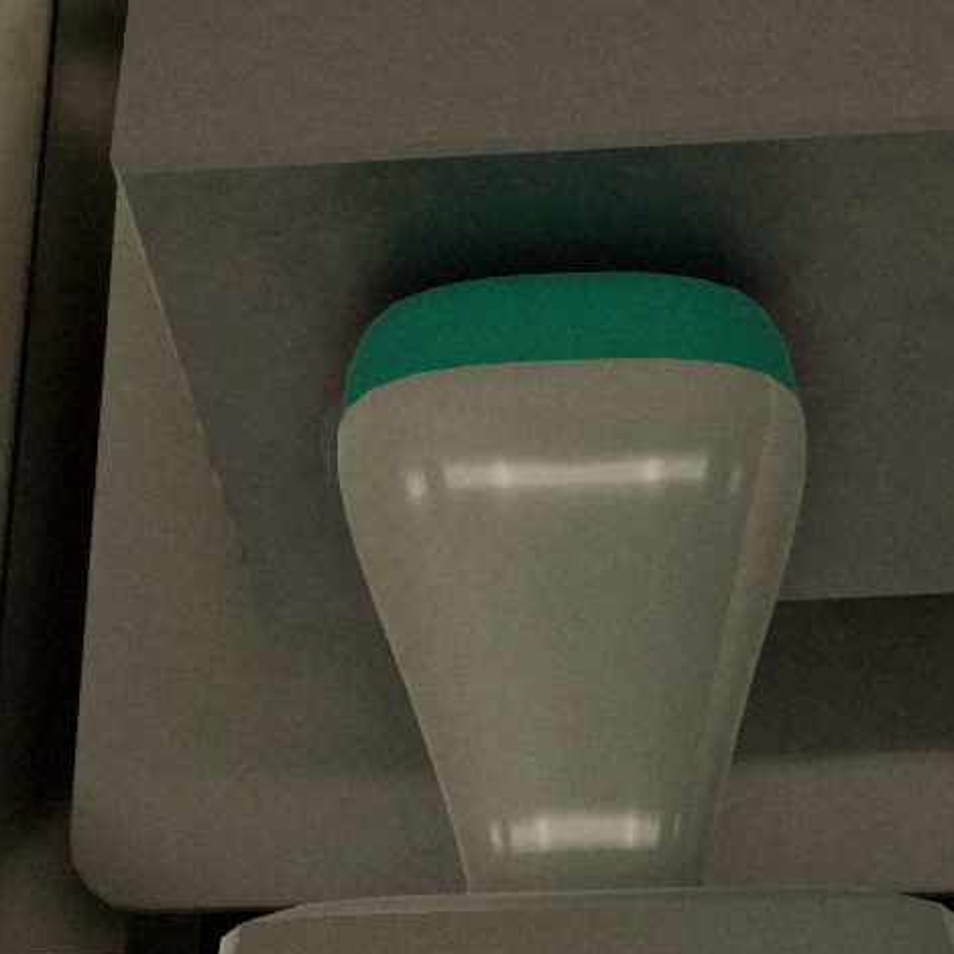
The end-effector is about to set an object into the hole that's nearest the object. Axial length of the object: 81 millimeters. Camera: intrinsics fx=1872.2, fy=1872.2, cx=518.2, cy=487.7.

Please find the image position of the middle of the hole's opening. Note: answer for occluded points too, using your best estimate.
[545, 467]

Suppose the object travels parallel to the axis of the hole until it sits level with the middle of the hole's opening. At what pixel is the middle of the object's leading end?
[566, 339]

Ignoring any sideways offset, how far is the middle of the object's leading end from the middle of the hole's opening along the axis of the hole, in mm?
0 mm

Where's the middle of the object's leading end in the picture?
[567, 343]

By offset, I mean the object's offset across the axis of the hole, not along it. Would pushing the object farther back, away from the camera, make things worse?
No

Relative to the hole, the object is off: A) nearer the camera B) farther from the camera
A

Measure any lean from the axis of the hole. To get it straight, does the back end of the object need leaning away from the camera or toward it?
Toward the camera

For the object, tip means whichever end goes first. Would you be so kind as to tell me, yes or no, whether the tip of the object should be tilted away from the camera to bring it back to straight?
Yes

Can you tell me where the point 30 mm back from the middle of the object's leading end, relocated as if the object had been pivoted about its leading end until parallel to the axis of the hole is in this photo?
[591, 789]

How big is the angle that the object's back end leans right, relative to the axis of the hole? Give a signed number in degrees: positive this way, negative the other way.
-1

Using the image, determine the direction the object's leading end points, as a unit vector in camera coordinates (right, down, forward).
[-0.02, -0.87, 0.50]
